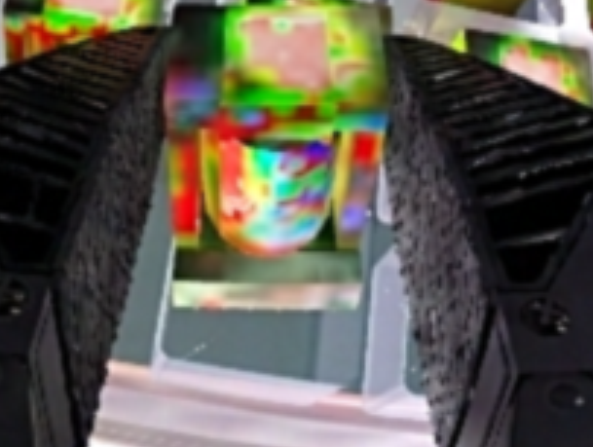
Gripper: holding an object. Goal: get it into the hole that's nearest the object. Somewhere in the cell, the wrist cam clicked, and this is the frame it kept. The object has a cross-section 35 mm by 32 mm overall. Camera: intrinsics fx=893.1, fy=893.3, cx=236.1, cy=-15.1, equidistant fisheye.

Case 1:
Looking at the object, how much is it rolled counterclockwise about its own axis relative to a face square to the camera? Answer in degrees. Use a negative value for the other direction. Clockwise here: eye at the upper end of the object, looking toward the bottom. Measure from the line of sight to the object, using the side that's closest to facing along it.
3
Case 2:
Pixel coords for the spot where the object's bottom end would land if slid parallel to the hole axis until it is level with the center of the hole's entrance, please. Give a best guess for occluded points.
[256, 252]
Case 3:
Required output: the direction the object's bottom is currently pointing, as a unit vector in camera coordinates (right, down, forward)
[-0.01, 0.75, 0.66]
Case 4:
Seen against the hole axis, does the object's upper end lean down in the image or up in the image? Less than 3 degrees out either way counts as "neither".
up
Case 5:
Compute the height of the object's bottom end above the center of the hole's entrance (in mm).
8 mm
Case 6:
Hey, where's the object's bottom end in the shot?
[264, 240]
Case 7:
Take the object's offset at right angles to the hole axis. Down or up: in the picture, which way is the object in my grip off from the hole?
up
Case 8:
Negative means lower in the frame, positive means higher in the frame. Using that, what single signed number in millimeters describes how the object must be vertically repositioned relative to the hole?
-5 mm
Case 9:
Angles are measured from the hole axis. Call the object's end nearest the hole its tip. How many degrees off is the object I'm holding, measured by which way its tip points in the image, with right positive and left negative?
9°
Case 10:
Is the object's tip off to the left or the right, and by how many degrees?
The right, 9°
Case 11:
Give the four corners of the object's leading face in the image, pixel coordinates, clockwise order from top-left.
[199, 174], [328, 176], [335, 311], [192, 309]
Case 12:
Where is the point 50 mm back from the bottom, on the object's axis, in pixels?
[276, 60]
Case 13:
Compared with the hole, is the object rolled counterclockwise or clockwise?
counterclockwise
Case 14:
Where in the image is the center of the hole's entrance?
[272, 277]
